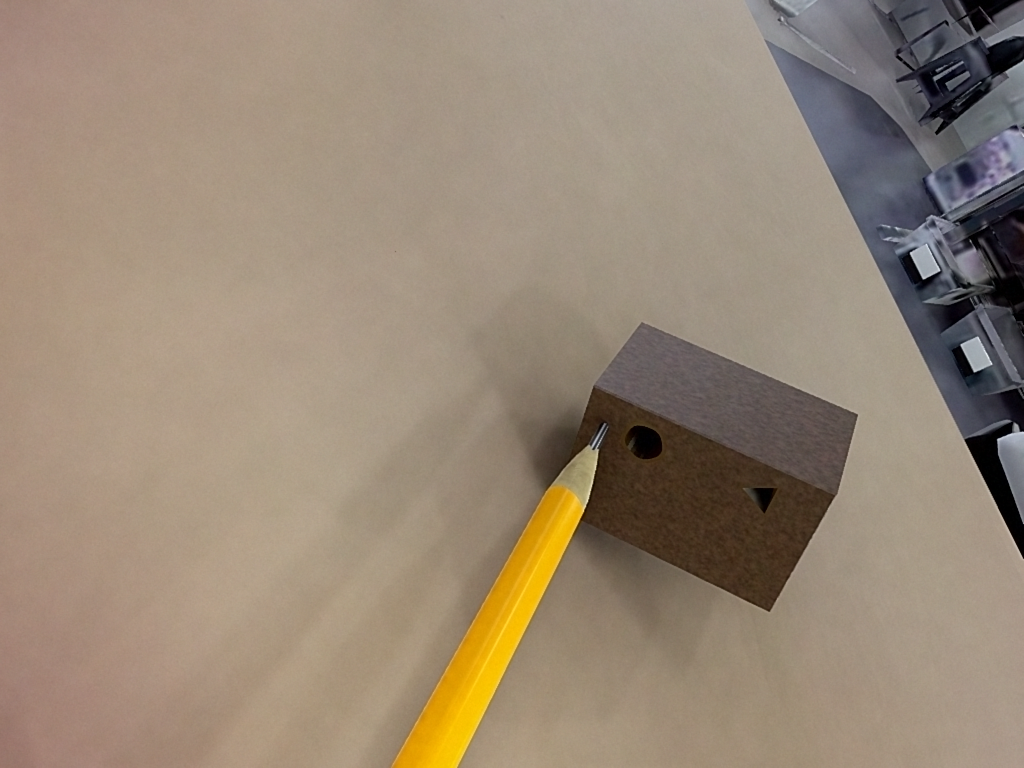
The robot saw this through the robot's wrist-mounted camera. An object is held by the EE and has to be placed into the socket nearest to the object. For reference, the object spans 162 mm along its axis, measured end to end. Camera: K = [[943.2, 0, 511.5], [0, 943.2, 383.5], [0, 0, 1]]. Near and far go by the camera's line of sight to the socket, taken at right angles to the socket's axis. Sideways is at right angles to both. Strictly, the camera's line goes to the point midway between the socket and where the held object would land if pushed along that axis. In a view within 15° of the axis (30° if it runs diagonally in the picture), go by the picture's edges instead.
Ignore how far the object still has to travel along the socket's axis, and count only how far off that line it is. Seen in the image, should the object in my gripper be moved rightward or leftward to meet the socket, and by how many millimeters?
Rightward, 7.8 mm
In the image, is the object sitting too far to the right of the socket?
No
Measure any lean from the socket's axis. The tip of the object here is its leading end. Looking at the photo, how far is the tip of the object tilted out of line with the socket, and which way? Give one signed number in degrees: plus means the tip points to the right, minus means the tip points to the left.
-4°
